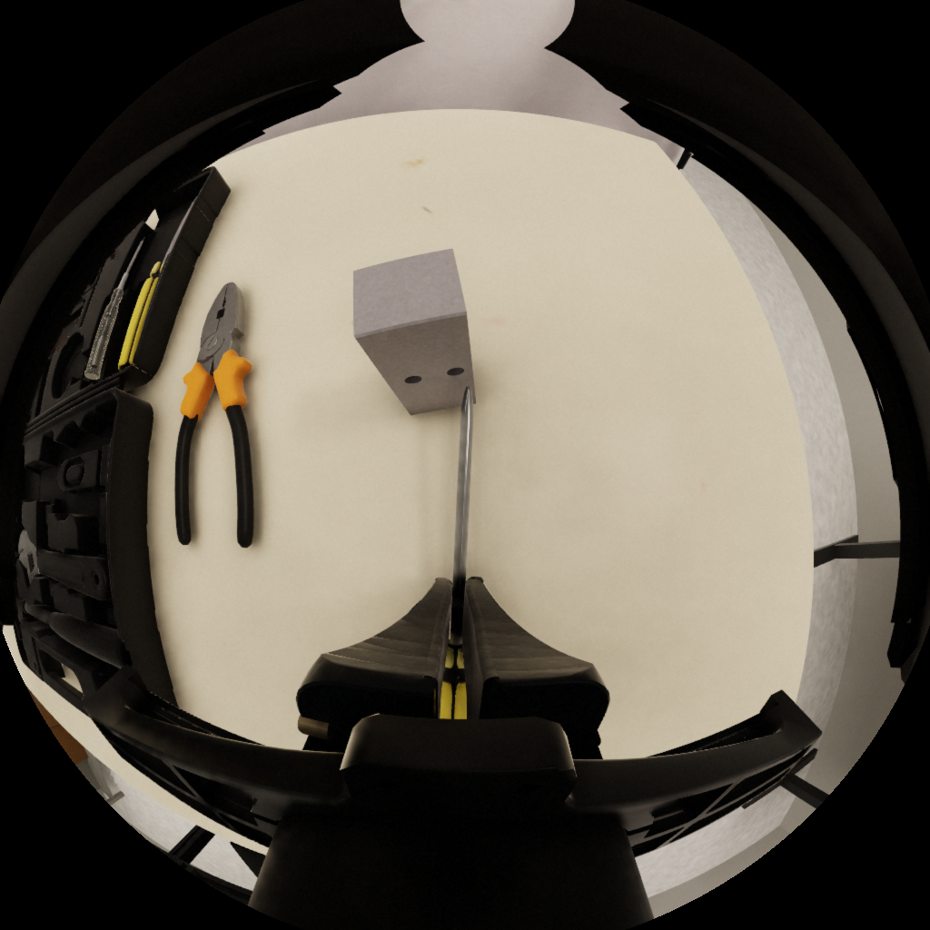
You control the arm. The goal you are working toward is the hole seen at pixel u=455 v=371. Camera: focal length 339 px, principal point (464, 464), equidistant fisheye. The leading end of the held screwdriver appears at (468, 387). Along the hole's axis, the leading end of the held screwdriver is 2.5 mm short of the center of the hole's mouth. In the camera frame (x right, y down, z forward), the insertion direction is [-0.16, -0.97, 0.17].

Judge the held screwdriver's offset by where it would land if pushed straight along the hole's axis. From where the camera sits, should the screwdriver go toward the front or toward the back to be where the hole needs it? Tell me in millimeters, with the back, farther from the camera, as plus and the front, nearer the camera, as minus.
-9 mm
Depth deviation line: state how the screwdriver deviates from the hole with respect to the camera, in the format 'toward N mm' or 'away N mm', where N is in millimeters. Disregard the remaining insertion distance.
away 9 mm
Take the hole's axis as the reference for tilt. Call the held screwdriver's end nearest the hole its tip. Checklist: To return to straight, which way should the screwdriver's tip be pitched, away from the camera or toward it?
The tip should be pitched 5° away from the camera.
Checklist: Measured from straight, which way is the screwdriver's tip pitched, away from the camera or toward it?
The tip is pitched 5° toward the camera.
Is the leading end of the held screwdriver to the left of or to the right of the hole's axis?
Right
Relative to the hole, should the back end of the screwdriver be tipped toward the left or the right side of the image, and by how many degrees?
Toward the right side, 12 degrees
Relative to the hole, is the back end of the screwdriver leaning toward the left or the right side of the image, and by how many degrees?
Toward the left side, 12 degrees
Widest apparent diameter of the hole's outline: 18 px
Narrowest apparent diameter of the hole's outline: 8 px
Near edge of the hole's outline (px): (454, 367)
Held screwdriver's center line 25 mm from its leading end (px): (465, 456)
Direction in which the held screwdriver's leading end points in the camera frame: [0.05, -1.00, 0.07]
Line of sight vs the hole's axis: 64°
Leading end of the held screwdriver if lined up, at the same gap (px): (456, 378)
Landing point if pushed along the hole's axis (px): (467, 381)
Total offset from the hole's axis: 10 mm
